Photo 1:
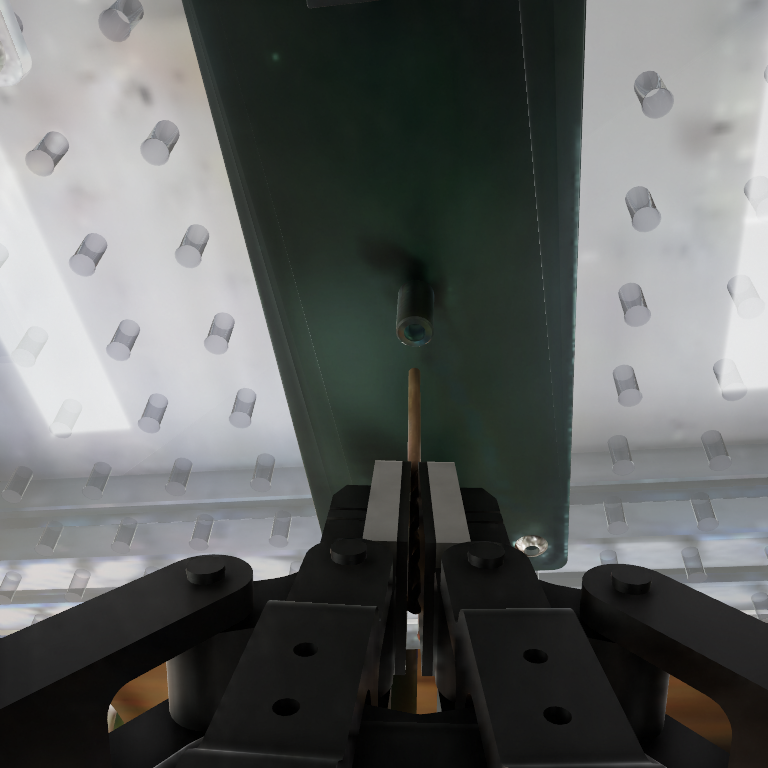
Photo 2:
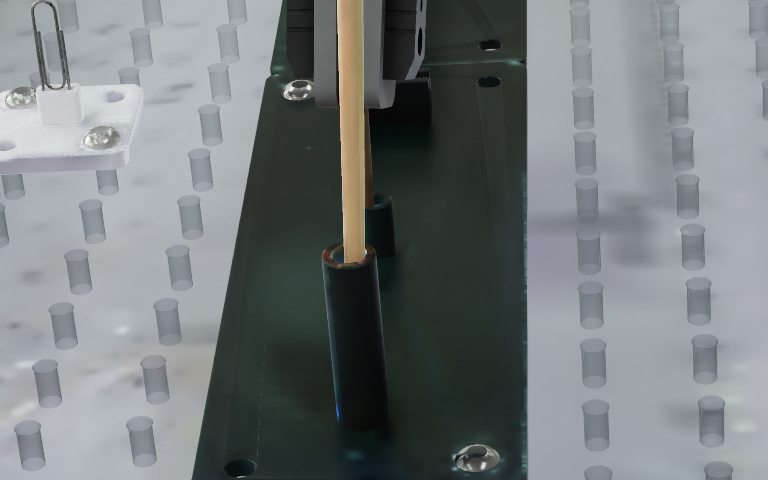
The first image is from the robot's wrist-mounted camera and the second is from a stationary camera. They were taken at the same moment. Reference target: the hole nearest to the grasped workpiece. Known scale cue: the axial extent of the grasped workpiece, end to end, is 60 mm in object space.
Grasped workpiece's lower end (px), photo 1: (414, 371)
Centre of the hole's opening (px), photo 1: (414, 332)
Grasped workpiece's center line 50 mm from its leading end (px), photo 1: (413, 562)
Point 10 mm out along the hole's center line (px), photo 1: (413, 362)
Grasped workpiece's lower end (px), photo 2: (369, 206)
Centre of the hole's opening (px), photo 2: (375, 199)
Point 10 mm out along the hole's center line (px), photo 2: (371, 162)
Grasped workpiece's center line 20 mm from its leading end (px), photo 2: (364, 130)
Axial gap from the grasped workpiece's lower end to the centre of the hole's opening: 3 mm
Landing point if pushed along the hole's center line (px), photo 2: (370, 216)
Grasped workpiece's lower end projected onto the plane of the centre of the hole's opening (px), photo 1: (414, 363)

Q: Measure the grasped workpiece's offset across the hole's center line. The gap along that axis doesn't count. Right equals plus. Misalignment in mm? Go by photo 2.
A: -2 mm

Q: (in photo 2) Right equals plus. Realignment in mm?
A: 2 mm

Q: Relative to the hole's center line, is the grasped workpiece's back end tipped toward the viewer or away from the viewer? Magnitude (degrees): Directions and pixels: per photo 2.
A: 0 degrees

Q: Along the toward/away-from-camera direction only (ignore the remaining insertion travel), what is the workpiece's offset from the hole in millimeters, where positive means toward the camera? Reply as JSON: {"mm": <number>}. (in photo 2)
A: {"mm": 8}

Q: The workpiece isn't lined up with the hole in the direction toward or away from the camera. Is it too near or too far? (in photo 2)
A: Too near
